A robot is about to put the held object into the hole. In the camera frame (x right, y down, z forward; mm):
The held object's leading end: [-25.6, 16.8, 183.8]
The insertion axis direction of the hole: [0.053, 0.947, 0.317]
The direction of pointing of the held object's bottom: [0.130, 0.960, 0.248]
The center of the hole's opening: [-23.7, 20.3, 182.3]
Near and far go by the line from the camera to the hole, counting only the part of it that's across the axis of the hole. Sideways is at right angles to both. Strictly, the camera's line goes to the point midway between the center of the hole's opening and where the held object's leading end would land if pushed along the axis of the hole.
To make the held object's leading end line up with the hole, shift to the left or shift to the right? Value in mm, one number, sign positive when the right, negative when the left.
1.3

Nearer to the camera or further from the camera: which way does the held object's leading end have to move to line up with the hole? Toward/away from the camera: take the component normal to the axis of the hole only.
nearer

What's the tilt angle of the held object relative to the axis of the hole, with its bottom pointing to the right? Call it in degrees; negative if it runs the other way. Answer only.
3.7
